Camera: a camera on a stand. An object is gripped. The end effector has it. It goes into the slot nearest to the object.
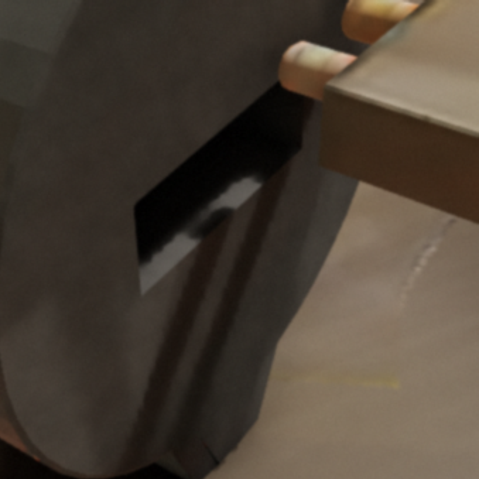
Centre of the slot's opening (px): [225, 174]
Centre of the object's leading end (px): [321, 38]
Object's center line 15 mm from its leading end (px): [400, 61]
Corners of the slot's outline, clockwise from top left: [133, 205], [305, 57], [301, 148], [141, 296]
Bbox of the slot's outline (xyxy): [133, 57, 305, 296]
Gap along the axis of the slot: 2.4 mm
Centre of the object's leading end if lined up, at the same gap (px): [236, 178]
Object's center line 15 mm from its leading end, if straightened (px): [401, 58]
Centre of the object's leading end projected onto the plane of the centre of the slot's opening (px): [309, 35]
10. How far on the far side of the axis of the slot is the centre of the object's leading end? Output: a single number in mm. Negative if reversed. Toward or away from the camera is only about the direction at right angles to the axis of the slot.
12.2
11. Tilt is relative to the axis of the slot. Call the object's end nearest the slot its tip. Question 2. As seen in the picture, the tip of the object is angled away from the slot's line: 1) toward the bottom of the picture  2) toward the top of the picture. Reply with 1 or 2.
2
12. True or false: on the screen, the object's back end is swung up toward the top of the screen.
False
